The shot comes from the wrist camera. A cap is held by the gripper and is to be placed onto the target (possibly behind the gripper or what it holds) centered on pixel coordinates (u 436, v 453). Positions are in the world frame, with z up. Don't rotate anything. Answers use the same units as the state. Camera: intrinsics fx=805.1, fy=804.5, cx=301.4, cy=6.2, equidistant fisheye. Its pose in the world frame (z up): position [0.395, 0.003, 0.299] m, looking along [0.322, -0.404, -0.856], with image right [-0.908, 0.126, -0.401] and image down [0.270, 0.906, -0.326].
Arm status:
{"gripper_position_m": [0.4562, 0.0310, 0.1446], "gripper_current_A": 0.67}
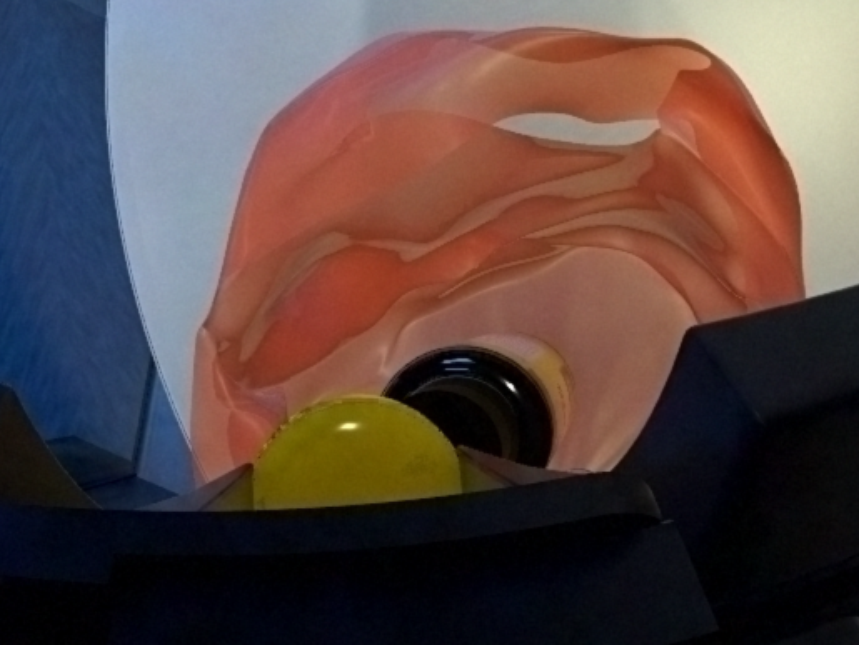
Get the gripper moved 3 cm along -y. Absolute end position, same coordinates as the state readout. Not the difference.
[0.4562, 0.0010, 0.1446]
